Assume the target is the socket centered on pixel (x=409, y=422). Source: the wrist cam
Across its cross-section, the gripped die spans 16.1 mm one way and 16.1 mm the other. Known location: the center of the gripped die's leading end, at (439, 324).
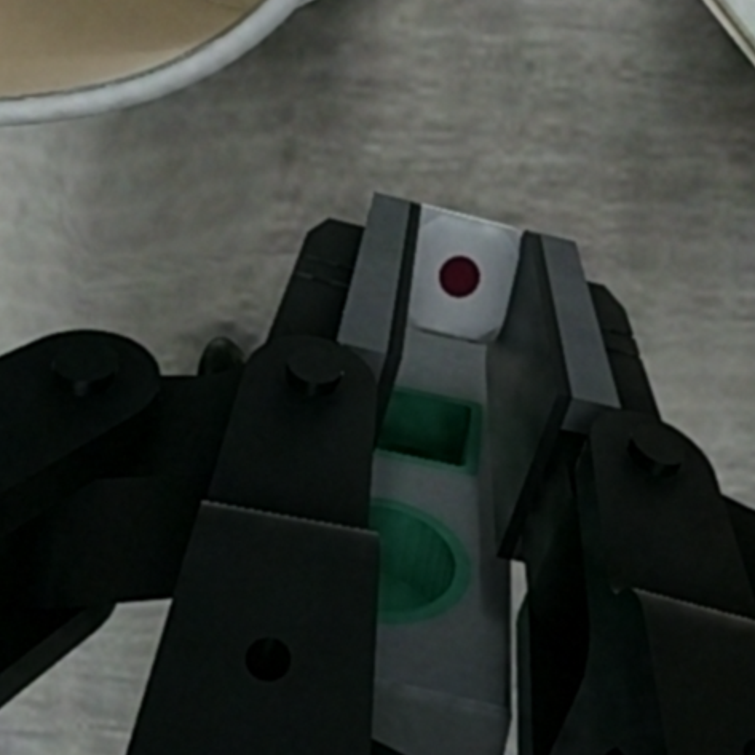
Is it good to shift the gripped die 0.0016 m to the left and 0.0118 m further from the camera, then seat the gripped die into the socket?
No. Tilt the gripped die's tail end 3° to the left and 13° nearer to the camera, pivoting on its leading end. Roll it 8° clockwise, as seen from its tail end. Then make that move, and slide it straight in.

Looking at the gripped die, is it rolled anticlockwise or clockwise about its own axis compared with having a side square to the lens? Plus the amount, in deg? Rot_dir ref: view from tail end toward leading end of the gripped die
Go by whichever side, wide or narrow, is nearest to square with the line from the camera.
8° anticlockwise

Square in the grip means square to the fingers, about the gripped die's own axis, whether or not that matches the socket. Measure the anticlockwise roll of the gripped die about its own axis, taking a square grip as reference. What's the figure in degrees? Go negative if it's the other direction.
1

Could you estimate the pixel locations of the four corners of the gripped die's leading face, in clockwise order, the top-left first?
(383, 302), (483, 326), (501, 348), (388, 321)

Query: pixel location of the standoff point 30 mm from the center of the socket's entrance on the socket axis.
(442, 245)

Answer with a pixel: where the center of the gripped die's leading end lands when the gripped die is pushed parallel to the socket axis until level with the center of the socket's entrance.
(412, 463)

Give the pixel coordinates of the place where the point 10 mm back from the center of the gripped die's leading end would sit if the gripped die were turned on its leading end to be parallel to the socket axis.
(451, 258)
